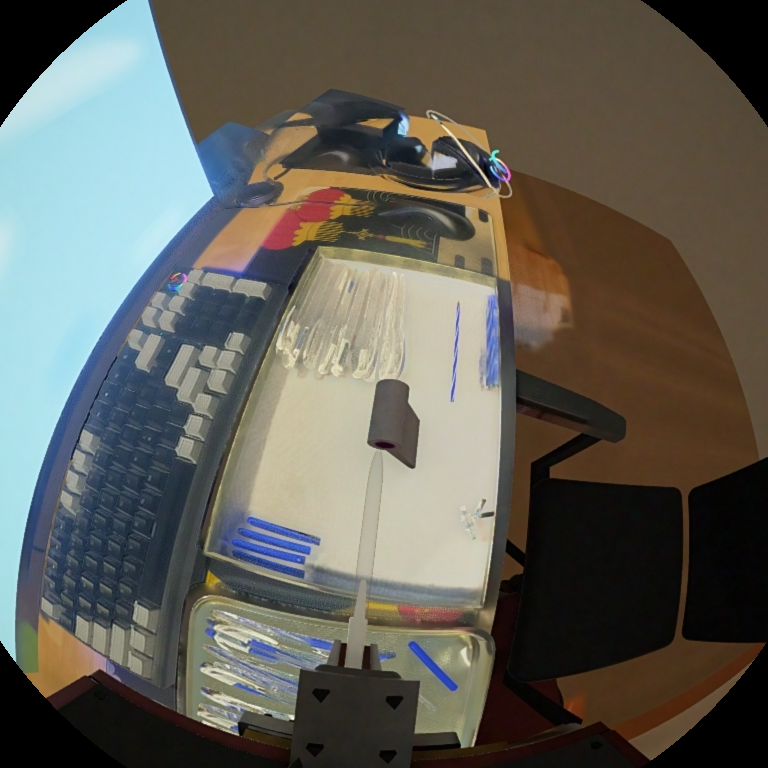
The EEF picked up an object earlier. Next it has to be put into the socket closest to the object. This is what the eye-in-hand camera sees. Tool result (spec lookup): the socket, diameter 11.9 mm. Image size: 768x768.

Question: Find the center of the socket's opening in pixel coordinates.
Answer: [384, 445]
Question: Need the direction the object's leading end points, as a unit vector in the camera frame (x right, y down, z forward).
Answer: [0.10, -0.77, 0.63]
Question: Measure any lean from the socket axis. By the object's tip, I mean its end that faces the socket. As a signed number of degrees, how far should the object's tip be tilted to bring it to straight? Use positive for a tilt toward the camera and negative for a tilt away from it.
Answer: +11°
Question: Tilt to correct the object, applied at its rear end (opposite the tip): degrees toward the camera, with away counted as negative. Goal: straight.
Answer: -11°
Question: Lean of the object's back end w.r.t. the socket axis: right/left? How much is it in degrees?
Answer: right, 1°
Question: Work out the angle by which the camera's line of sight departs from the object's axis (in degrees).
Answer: 63°
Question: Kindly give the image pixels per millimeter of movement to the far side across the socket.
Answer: 0.5
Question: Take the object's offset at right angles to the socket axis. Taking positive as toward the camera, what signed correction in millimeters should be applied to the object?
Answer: +4.6 mm
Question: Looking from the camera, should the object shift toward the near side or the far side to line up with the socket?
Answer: Near side
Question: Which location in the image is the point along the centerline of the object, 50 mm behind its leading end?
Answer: [369, 529]
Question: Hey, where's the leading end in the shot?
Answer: [378, 450]
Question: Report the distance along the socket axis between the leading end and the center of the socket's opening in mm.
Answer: 2.5 mm
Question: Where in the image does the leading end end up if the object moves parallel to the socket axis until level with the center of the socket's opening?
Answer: [379, 446]
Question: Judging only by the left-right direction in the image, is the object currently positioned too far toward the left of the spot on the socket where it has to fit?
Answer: Yes
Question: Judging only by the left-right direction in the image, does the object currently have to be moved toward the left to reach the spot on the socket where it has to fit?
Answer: No
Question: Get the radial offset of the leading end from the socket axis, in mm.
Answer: 5.7 mm
